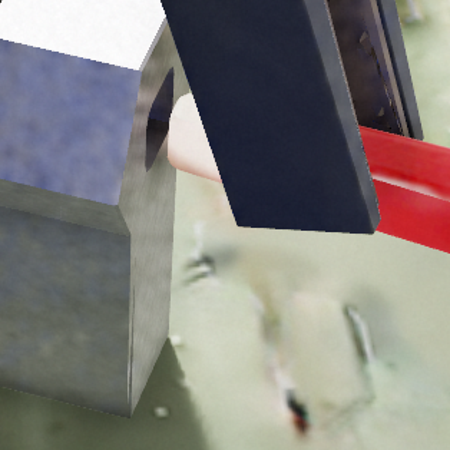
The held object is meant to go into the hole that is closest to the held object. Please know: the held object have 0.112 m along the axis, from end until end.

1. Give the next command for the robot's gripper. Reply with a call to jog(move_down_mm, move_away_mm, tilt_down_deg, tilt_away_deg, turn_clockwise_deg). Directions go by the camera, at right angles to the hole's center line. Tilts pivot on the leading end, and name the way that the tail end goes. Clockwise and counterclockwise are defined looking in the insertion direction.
jog(-0.9, -8.9, -1, 0, 0)
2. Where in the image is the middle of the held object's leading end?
(170,127)
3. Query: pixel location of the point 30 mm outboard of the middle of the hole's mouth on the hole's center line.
(325,158)
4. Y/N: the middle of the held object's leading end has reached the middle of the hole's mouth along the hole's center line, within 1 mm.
yes
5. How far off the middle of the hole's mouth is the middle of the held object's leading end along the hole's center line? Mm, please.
0.3 mm
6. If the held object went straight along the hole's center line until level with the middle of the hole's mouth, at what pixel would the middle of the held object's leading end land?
(169,126)
